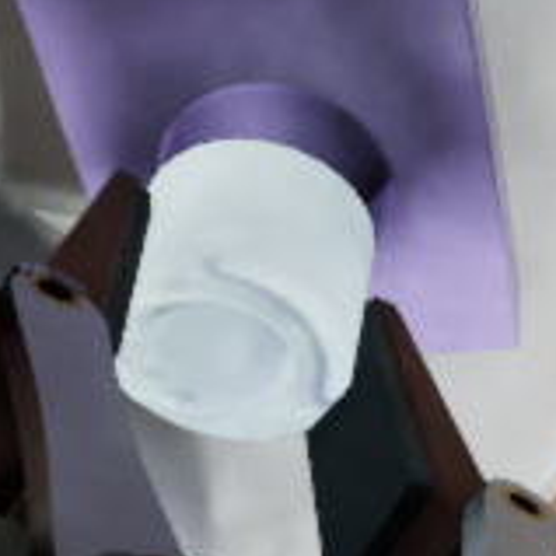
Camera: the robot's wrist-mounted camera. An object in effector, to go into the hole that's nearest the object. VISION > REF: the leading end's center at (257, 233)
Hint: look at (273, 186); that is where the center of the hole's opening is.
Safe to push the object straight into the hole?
No. Swing the object's rear end 4° nearer to the camera, pivoting on its leading end. Then slide it straight in.
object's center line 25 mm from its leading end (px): (223, 346)
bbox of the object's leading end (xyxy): [144, 139, 373, 316]
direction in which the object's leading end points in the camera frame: [0.19, -0.54, 0.82]
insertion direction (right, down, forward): [0.18, -0.48, 0.86]
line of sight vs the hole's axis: 36°
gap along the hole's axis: 12.6 mm
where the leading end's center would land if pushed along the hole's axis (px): (270, 189)
